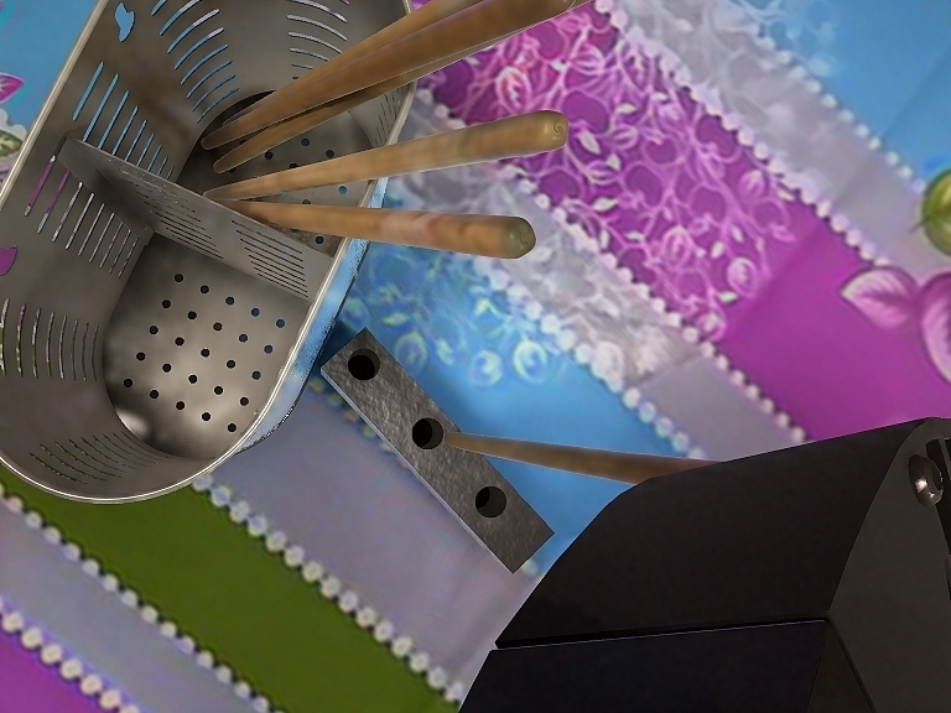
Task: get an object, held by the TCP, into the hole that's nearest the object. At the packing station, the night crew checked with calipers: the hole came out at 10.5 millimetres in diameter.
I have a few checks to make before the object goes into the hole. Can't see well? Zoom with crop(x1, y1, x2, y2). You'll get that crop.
crop(400, 390, 530, 520)
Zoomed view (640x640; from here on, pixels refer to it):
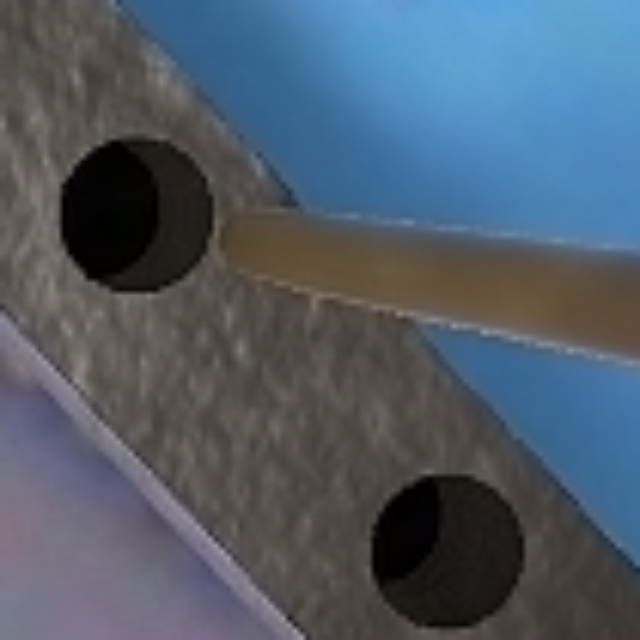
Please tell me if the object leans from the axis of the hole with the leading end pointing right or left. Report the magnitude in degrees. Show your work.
Leading end at (240, 239)
50 mm back along its center line: (491, 277)
If it were straight, that would be at (353, 257)
The difference has a component of 140.2 px right
At about 17.48 px/mm, that's 140.2 / 17.48 = 8.0 mm
Its rear end leans asin(8.0 / 50) = 9° that way, so its leading end points left
Answer: Left, 9 deg
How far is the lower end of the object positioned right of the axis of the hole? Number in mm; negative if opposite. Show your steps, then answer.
Leading end at (240, 239), hole at (136, 215)
Gap along the axis ≈ 2.5 mm
Pushed straight in, it lands at (235, 239)
Its miss has a component of 99.2 px right
Scale that way ≈ 14.84 px/mm
Offset = 99.2 / 14.84 = 6.7 mm
Answer: 6.7
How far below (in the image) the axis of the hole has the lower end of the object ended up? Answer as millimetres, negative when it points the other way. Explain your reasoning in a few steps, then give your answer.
Leading end at (240, 239), hole at (136, 215)
Gap along the axis ≈ 2.5 mm
Pushed straight in, it lands at (235, 239)
Its miss has a component of 24.0 px down in the image
Scale that way ≈ 14.97 px/mm
Offset = 24.0 / 14.97 = 1.6 mm
Answer: 1.6
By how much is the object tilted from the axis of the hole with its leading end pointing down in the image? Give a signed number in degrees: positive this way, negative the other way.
-1
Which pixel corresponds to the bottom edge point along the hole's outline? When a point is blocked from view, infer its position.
(136, 294)
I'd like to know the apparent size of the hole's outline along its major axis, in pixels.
159 px
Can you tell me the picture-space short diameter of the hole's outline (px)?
156 px
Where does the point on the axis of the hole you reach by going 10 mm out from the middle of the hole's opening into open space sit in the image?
(152, 217)
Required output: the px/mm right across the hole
14.9
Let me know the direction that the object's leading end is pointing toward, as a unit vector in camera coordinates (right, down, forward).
[-0.31, 0.04, 0.95]
